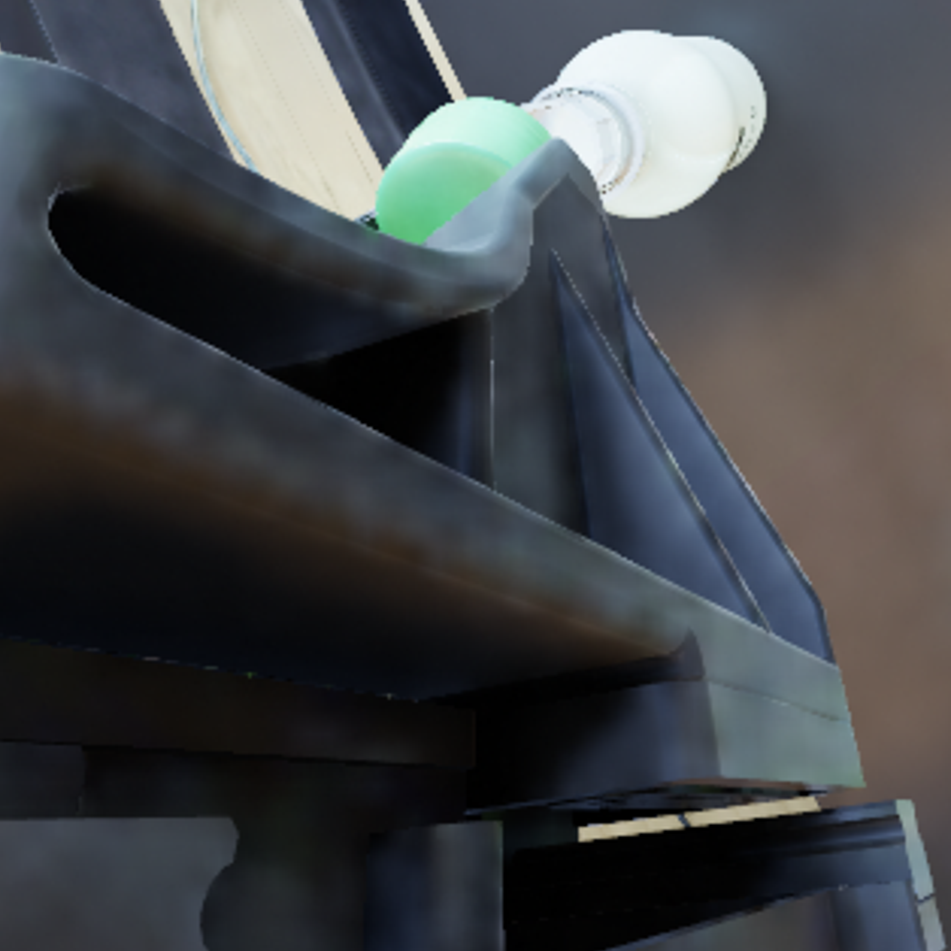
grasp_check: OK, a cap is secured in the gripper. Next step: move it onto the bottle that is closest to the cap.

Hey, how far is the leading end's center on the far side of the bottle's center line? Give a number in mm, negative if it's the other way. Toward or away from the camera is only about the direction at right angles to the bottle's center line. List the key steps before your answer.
Leading end at [487, 174], bottle at [551, 151]
Gap along the axis ≈ 25.2 mm
Pushed straight on, it lands at [541, 156]
Its miss has a component of 11.3 px further from the camera
Scale that way ≈ 5.07 px/mm
Offset = 11.3 / 5.07 = 2.2 mm
=> 2.2

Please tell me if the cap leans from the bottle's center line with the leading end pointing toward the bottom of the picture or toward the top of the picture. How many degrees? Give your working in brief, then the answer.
Leading end at [487, 174]
10 mm back along its center line: [470, 201]
If it were straight, that would be at [460, 182]
The difference has a component of 20.9 px toward the bottom of the picture
At about 6.73 px/mm, that's 20.9 / 6.73 = 3.1 mm
Its rear end leans asin(3.1 / 10) = 18° that way, so its leading end points toward the top of the picture
=> Up, 18°
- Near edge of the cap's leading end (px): [560, 150]
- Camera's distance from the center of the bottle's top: 16.9 cm
